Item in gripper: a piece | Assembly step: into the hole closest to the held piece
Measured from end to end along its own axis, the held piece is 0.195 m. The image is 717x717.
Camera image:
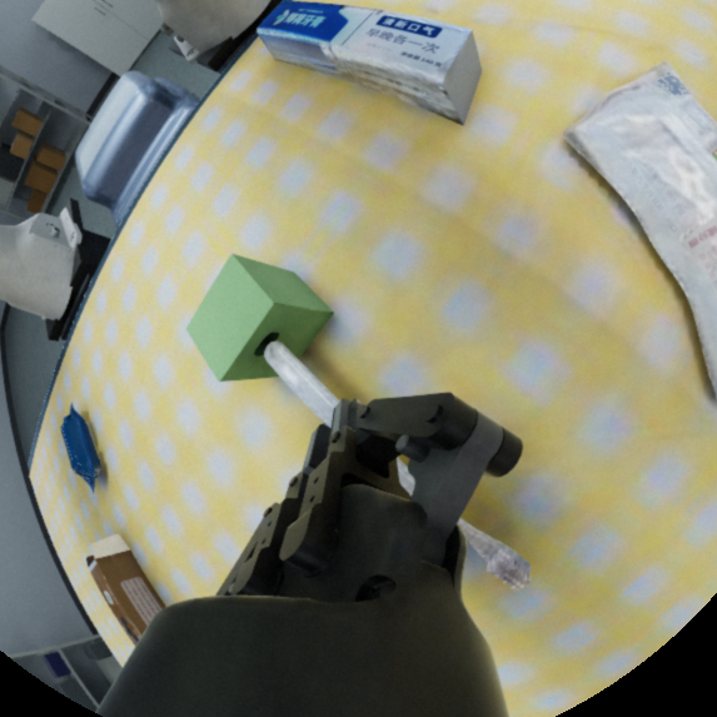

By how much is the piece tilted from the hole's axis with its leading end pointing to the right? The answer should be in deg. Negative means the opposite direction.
-2
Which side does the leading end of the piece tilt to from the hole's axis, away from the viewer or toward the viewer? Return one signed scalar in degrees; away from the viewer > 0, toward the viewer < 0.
-3
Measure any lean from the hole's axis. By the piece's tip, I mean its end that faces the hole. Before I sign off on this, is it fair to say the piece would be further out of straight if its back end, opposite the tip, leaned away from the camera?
Yes
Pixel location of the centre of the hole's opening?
[266, 344]
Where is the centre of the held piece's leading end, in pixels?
[268, 345]
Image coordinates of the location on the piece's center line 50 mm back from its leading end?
[326, 408]
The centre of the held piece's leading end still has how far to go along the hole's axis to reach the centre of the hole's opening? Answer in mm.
1.0 mm
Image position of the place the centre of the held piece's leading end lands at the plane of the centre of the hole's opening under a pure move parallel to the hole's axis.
[267, 343]
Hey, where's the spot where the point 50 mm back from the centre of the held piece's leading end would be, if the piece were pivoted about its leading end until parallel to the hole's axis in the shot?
[323, 409]
